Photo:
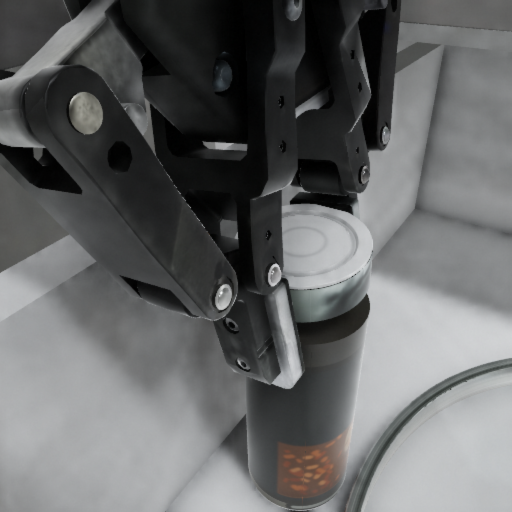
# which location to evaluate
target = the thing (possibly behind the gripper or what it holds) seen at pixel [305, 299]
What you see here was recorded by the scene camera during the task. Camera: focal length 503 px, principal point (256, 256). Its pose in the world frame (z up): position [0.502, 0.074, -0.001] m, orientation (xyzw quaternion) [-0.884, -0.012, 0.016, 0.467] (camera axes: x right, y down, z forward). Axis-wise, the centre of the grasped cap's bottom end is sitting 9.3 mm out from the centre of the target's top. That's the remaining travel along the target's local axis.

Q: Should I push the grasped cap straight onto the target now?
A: No. Swing the grasped cap's top 3° right and 4° away from the camera, pivoting on its leading end. Move the grasped cap 1.0 mm right. Then slide it straight on.

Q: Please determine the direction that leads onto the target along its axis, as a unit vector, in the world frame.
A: [0.00, 0.00, -1.00]

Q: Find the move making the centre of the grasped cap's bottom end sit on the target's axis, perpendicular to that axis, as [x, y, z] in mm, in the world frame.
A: [1.0, -0.3, 0.0]

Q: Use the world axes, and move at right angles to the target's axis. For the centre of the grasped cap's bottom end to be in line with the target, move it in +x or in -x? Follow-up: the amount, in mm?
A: +x, 1.0 mm
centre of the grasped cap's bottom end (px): (302, 274)
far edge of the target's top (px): (306, 262)
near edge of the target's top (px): (303, 344)
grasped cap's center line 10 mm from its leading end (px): (302, 248)
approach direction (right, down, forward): [0.02, 0.83, 0.56]
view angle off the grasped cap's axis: 50°
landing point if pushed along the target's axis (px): (301, 298)
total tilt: 5°
